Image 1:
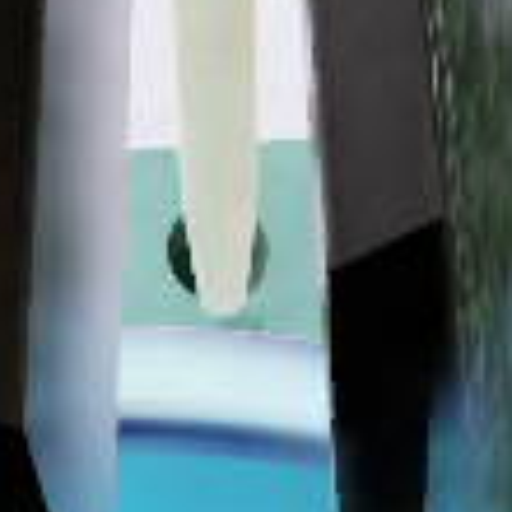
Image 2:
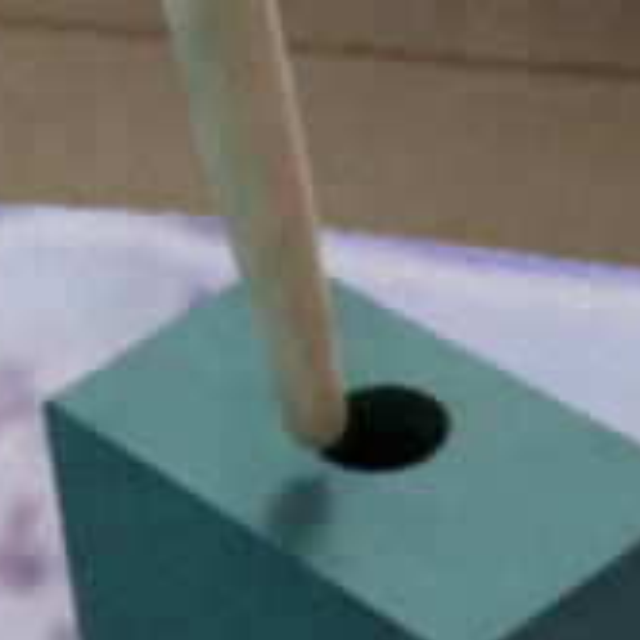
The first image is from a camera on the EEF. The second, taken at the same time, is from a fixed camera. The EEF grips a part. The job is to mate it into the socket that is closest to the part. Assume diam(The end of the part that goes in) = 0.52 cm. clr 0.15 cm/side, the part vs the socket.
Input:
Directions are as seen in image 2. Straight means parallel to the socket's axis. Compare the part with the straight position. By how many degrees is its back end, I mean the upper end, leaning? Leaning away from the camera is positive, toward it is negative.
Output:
+3°

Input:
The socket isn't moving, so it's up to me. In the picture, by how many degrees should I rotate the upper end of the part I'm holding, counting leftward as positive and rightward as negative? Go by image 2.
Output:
-7°

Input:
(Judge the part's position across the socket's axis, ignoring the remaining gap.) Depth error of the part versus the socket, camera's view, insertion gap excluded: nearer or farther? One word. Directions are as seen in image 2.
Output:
nearer

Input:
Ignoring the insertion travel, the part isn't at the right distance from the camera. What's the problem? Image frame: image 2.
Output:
It's too close to the camera.

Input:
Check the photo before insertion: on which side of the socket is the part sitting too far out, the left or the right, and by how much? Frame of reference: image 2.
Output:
The left, 3.6 mm

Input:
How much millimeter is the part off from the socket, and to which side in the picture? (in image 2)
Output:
3.6 mm to the left

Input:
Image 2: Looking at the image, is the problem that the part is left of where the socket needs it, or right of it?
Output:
It's left of it.
